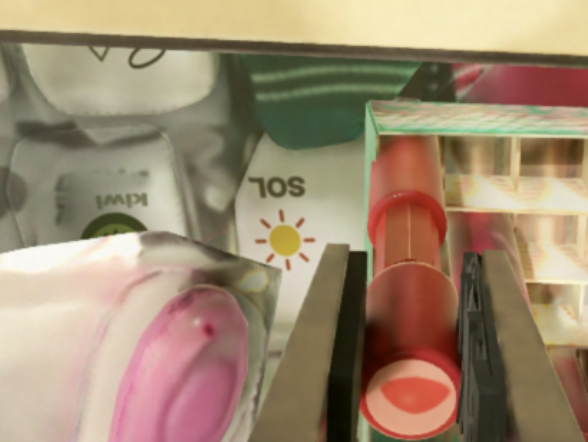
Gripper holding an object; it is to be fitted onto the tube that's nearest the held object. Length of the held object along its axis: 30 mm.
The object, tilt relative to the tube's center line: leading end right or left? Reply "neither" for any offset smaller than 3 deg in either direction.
neither
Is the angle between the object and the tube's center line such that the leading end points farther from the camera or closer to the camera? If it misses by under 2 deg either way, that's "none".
none
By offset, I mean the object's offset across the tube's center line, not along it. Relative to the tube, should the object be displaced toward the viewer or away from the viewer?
Away from the viewer
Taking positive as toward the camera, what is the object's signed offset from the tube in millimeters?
+2.2 mm
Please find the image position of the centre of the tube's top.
[408, 289]
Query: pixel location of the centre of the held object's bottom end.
[411, 303]
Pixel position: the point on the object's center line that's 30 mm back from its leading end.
[410, 397]
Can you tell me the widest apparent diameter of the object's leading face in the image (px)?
95 px
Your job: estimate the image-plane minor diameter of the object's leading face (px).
83 px
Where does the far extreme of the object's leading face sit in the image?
[412, 344]
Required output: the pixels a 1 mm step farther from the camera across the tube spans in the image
4.7
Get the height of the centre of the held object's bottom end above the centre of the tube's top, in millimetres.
9.5 mm
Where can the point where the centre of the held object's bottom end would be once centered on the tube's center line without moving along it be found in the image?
[408, 314]
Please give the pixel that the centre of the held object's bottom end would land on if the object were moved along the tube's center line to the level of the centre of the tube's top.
[410, 278]
